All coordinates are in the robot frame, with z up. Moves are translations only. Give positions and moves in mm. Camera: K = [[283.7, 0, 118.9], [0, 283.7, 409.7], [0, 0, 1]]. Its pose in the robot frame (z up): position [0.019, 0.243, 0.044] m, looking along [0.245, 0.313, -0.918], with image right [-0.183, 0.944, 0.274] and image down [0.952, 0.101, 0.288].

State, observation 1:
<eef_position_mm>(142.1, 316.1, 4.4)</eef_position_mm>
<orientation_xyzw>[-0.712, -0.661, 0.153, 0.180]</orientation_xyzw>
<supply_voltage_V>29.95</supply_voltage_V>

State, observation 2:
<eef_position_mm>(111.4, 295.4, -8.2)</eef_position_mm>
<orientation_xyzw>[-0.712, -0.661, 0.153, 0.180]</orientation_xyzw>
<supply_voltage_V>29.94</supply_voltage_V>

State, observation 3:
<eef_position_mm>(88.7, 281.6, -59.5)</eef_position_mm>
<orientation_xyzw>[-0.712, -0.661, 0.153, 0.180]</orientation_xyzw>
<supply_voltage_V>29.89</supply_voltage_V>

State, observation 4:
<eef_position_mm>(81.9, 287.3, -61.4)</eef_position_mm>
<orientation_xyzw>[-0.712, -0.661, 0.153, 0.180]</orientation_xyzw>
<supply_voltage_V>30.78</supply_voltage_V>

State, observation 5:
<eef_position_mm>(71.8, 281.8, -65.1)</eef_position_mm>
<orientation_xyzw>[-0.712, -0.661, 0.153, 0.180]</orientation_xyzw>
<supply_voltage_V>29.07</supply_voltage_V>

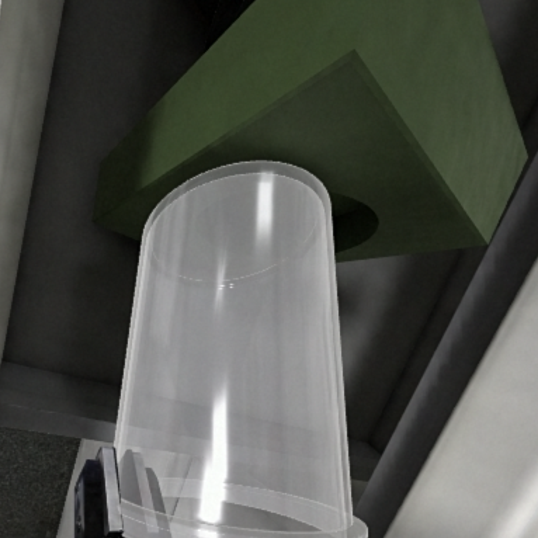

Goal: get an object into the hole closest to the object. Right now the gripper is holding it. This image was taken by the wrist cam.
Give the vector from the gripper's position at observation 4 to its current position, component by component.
(-10.1, -5.5, -3.7)

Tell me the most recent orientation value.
[-0.712, -0.661, 0.153, 0.180]
